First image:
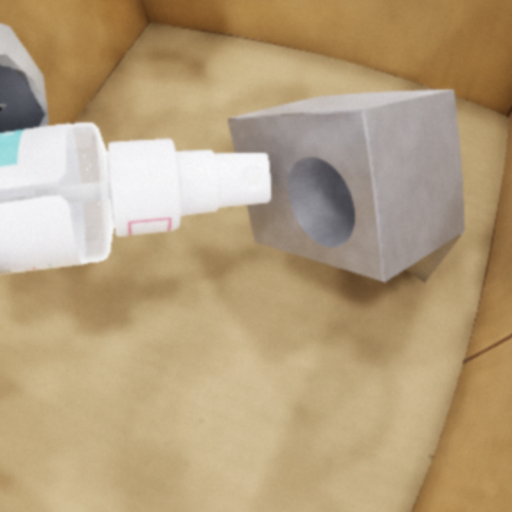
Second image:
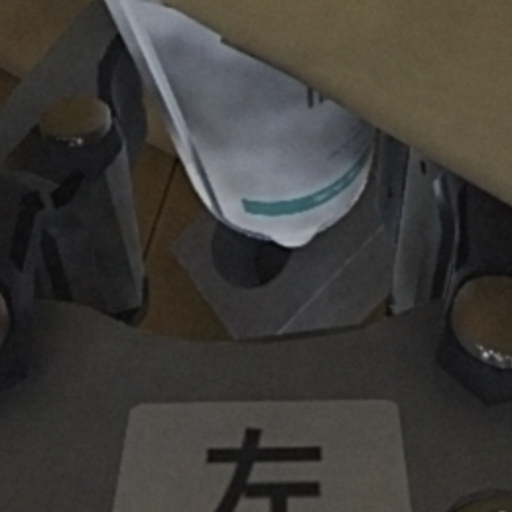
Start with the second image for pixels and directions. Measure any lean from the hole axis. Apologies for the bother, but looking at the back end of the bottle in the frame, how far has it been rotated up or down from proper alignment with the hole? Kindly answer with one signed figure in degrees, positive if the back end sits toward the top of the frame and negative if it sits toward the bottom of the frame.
+13°
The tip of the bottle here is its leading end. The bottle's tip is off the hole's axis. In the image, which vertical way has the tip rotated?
Down
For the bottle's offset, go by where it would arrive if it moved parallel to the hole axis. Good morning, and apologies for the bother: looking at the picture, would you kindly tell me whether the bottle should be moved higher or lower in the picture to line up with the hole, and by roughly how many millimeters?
Lower, by 9.7 mm
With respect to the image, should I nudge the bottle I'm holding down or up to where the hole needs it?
down
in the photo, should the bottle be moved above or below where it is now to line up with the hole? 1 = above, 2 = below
2
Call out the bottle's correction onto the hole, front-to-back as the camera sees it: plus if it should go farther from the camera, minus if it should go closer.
+13.0 mm
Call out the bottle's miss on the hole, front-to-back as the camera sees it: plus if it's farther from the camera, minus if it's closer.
-13.0 mm
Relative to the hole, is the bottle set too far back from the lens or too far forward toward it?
Too far forward toward the lens, 13.0 mm.
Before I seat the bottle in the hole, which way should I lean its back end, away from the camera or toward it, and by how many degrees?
Away from the camera, by 19 degrees.
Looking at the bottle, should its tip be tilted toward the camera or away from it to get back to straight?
toward
